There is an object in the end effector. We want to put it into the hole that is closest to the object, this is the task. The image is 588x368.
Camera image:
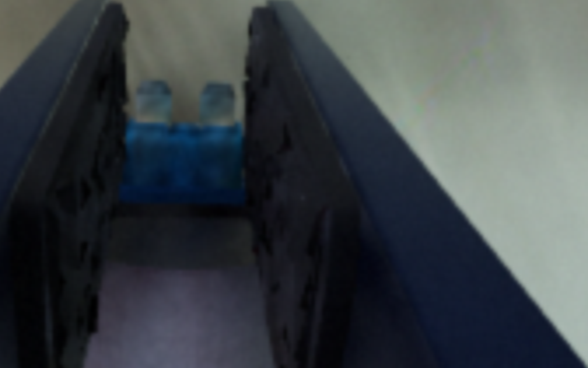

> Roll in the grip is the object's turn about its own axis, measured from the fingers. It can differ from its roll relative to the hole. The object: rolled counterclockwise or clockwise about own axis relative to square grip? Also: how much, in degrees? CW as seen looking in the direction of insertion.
clockwise, 1 degree
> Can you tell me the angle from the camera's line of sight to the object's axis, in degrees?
57 degrees
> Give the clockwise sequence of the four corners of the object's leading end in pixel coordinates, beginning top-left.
[123, 182], [243, 186], [245, 206], [119, 202]
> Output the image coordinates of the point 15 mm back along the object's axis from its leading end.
[185, 106]
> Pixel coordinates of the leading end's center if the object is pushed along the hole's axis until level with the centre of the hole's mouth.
[182, 204]
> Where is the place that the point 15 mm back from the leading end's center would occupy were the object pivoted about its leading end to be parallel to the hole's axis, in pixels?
[186, 98]
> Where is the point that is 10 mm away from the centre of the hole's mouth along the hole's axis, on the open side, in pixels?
[186, 141]
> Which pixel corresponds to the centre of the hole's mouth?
[184, 204]
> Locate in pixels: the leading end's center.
[183, 194]
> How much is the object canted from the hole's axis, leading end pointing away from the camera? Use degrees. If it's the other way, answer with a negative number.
14
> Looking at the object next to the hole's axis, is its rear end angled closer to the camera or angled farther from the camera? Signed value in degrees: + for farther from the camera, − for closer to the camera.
-14
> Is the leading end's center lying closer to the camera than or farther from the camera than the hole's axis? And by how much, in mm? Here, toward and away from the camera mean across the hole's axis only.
closer, 0.1 mm
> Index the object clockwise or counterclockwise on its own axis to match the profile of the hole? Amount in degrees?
counterclockwise, 2 degrees
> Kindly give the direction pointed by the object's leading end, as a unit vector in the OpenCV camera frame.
[-0.05, 0.93, 0.36]
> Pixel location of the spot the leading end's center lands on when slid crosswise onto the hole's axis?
[184, 194]
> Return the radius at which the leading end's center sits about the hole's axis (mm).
0.2 mm
